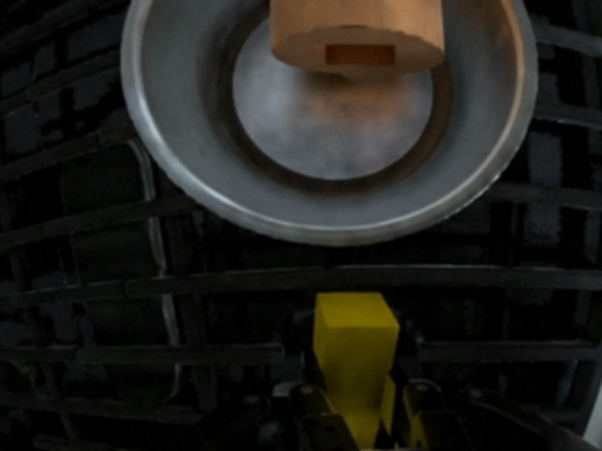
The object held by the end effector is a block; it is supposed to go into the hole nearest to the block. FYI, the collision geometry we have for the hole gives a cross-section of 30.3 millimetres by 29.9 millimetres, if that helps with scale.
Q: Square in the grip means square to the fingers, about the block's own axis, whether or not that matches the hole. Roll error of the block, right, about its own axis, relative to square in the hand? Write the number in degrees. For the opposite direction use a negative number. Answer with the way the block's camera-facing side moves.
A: 3
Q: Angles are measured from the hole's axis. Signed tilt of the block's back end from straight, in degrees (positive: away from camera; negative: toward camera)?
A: +8°
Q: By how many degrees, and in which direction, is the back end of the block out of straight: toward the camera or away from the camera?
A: 8°, away from the camera
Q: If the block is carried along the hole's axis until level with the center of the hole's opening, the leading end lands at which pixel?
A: [361, 38]
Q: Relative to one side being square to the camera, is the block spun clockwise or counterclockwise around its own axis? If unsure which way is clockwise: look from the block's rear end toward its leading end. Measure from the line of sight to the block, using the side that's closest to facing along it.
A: Clockwise
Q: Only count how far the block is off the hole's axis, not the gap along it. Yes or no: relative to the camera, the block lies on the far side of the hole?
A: No
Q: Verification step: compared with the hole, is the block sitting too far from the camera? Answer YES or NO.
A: NO
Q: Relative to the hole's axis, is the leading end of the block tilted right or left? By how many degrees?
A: Right, 2 degrees
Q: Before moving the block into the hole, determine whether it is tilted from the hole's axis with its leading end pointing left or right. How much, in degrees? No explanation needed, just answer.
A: Right, 2 degrees
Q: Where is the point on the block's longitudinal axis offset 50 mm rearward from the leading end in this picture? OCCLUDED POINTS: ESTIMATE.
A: [343, 405]
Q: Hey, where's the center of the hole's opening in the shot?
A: [357, 55]
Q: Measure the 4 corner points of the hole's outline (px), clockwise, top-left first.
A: [313, 45], [396, 45], [395, 66], [326, 65]
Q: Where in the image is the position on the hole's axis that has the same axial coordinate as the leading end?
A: [353, 290]
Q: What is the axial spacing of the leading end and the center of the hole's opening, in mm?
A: 100.0 mm
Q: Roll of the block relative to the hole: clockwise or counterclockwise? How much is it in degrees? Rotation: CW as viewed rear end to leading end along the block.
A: Clockwise, 18 degrees
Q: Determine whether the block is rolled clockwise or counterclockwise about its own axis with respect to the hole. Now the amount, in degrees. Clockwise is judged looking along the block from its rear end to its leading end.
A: Clockwise, 18 degrees
